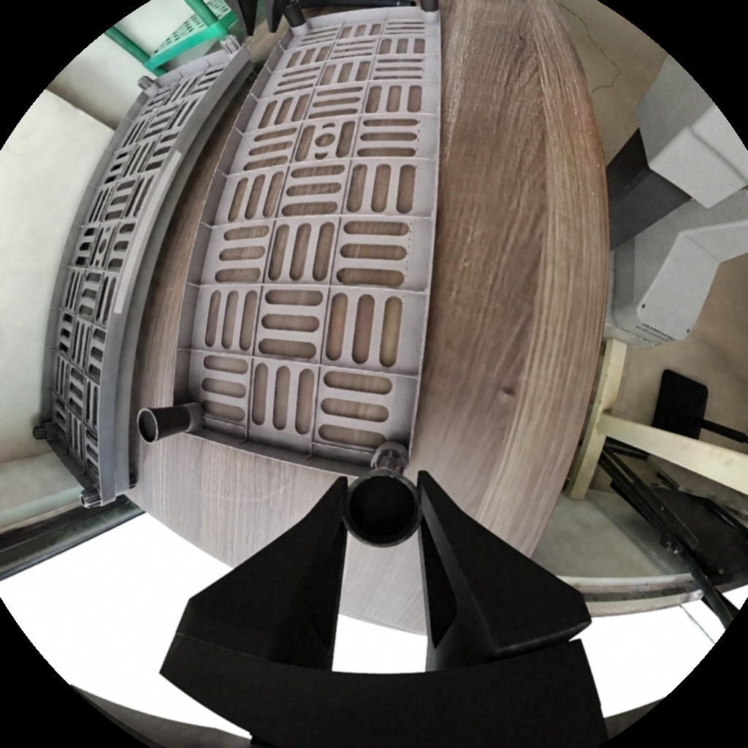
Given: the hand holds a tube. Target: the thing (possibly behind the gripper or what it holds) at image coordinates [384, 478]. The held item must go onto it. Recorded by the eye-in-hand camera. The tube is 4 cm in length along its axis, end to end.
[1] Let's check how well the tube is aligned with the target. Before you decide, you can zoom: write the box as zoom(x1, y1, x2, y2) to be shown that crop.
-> zoom(300, 420, 500, 620)
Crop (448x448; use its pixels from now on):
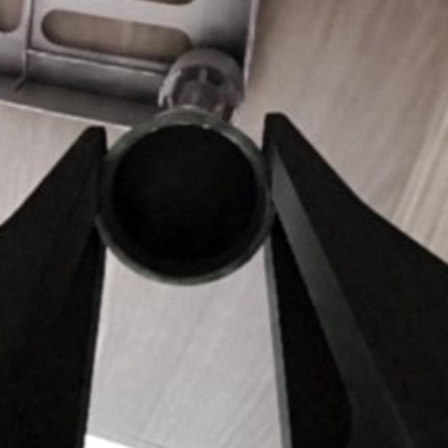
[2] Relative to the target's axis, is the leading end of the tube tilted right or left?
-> left
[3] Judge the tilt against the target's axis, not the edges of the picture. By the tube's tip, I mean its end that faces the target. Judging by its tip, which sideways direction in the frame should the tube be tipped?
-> Right
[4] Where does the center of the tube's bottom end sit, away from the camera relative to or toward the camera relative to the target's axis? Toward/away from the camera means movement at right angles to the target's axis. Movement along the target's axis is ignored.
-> toward
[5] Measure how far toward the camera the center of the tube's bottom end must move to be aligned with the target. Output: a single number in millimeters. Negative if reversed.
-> -7.9
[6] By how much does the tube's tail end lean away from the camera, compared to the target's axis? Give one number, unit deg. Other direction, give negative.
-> -16
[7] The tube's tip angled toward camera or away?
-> away
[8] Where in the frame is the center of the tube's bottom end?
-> (185, 159)
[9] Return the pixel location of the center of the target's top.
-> (188, 130)
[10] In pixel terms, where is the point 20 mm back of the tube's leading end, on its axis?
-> (184, 177)
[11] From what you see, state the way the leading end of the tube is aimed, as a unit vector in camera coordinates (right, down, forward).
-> [0.03, 0.22, 0.97]
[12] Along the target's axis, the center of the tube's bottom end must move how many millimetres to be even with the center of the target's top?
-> 34.5 mm
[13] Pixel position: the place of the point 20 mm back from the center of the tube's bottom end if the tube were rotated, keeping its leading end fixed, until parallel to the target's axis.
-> (169, 202)
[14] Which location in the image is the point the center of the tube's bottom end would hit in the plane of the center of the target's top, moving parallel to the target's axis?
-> (204, 106)
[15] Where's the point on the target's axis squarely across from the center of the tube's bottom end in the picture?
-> (165, 187)
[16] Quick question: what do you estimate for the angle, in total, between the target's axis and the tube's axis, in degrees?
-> 16 degrees
